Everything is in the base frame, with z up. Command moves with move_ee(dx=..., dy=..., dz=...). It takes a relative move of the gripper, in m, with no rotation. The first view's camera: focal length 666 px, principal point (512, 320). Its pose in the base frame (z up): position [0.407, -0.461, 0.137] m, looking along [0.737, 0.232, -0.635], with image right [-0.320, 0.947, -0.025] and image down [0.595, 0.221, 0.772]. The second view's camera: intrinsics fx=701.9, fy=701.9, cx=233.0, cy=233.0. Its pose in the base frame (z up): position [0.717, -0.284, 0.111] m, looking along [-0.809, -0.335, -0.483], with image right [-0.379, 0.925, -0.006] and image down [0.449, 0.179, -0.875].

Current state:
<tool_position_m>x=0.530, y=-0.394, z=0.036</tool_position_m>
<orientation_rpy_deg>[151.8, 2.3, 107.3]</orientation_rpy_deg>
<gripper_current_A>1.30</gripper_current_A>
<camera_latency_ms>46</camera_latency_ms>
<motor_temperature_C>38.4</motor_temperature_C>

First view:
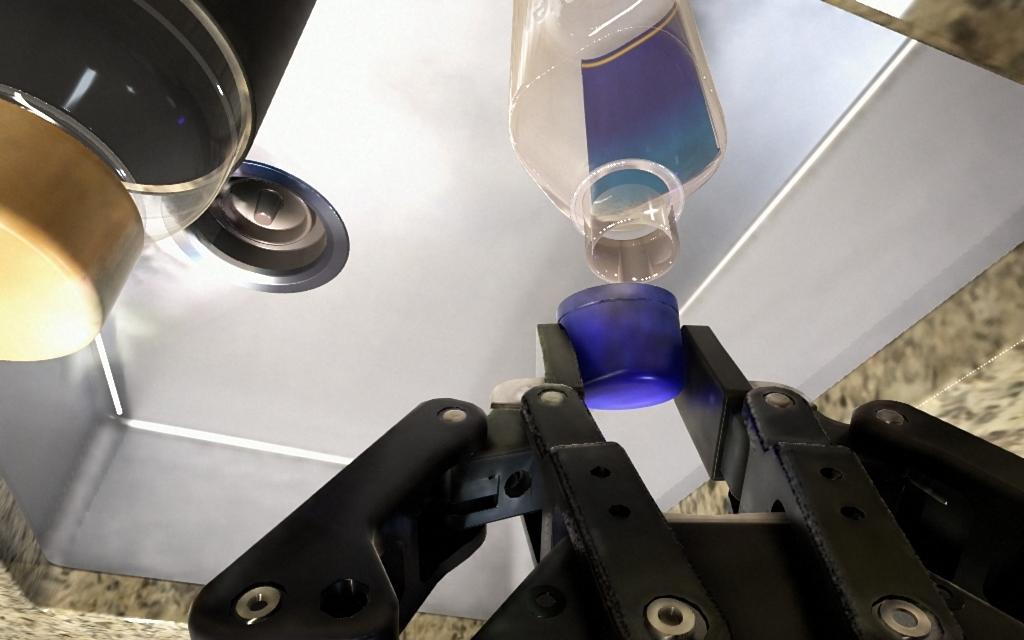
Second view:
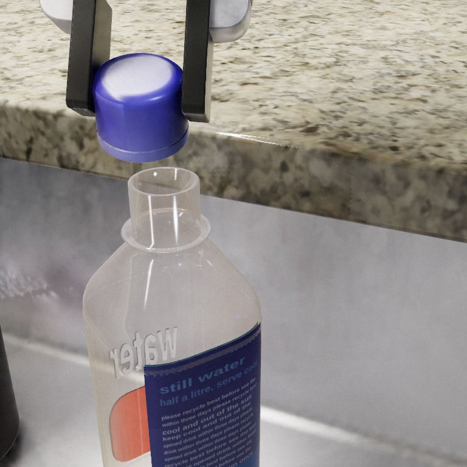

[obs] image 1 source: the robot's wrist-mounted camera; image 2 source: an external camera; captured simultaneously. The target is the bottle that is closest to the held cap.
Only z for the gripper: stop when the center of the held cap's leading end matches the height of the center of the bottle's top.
move_ee(dx=0.000, dy=0.000, dz=-0.018)
